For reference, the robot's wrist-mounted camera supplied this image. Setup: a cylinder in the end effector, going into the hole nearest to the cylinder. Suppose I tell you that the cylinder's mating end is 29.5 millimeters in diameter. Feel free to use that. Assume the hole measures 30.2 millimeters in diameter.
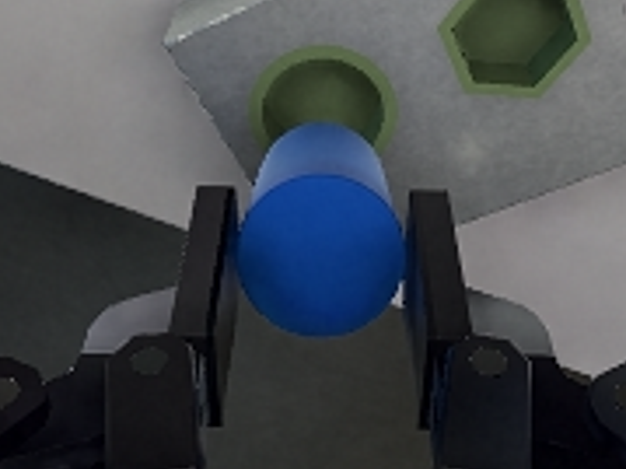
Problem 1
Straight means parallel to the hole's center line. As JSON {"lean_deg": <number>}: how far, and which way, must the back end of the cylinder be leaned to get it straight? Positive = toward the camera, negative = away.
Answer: {"lean_deg": -20.3}
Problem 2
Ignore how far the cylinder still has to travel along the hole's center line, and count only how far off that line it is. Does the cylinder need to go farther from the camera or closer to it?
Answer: Closer to the camera, by 9.2 mm.
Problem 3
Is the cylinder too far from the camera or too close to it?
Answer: Too far from the camera, by 9.2 mm.
